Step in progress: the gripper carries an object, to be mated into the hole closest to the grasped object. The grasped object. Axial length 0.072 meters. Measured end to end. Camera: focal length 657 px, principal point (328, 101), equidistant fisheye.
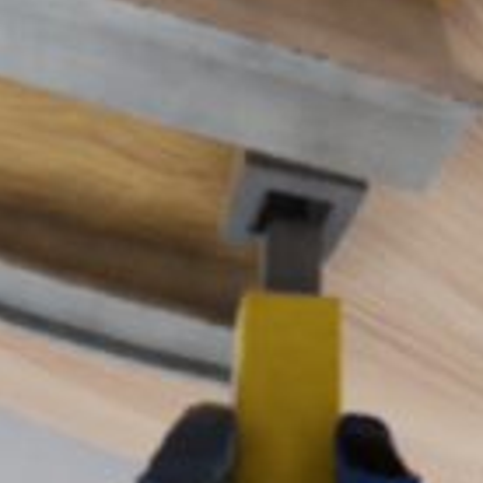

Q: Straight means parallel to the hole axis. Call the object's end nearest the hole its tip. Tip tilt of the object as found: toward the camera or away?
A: As found, the tip is tilted 12° toward the camera.

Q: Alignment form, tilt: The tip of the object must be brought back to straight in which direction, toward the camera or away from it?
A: The tip must be brought back 12° away from the camera.
